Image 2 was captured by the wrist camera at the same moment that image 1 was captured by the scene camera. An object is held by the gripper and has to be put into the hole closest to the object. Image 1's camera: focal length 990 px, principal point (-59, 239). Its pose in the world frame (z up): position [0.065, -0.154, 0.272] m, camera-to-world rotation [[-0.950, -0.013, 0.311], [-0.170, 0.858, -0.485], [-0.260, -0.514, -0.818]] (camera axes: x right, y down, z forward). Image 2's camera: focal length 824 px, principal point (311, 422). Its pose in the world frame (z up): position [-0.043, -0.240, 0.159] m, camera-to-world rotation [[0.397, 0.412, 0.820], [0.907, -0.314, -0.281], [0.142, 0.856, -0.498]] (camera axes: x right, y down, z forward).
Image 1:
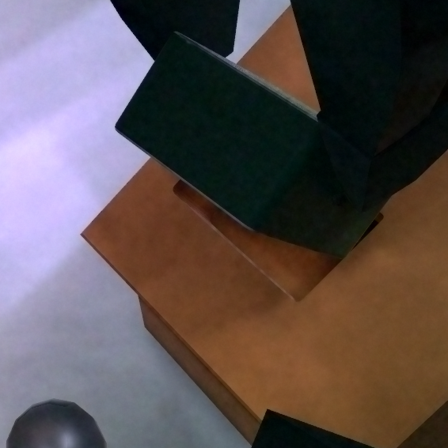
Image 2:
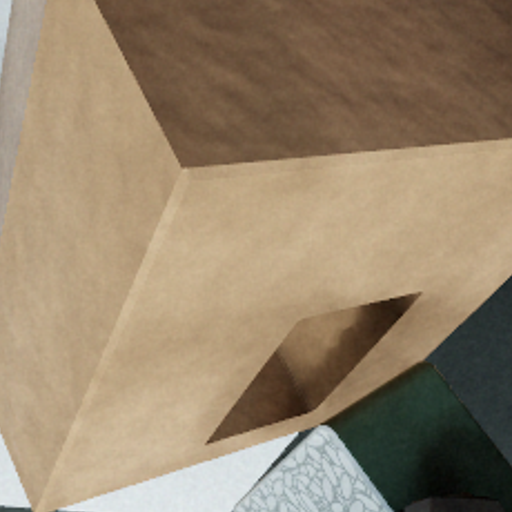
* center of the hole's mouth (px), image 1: (270, 201)
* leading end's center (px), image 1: (306, 168)
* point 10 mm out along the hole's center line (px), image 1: (254, 185)
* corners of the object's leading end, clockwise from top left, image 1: (270, 82), (414, 170), (346, 263), (214, 167)
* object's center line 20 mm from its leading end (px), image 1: (254, 145)
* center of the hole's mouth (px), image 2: (307, 373)
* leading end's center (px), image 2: (321, 436)
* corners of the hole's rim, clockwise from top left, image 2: (297, 319), (426, 290), (314, 411), (203, 445)
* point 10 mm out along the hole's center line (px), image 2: (334, 425)
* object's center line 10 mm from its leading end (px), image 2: (361, 492)
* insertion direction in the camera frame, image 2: [-0.45, -0.86, 0.24]
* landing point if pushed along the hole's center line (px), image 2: (281, 361)
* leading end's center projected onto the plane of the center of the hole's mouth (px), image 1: (326, 191)

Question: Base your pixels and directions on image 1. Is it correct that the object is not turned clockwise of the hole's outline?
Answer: Yes

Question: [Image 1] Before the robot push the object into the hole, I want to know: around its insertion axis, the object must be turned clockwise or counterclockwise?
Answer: Clockwise

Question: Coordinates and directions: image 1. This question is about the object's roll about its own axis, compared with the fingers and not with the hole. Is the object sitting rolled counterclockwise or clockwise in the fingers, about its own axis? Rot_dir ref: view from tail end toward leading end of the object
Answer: counterclockwise

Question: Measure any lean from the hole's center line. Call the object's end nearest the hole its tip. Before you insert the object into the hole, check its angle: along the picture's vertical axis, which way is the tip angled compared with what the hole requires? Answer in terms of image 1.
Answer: Up

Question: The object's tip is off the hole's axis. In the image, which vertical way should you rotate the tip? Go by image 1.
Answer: Down

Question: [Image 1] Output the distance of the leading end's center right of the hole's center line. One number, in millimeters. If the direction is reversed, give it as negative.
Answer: 12

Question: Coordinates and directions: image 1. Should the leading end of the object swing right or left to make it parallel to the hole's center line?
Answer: left

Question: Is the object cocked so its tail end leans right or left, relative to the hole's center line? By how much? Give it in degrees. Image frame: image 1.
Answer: 11° left
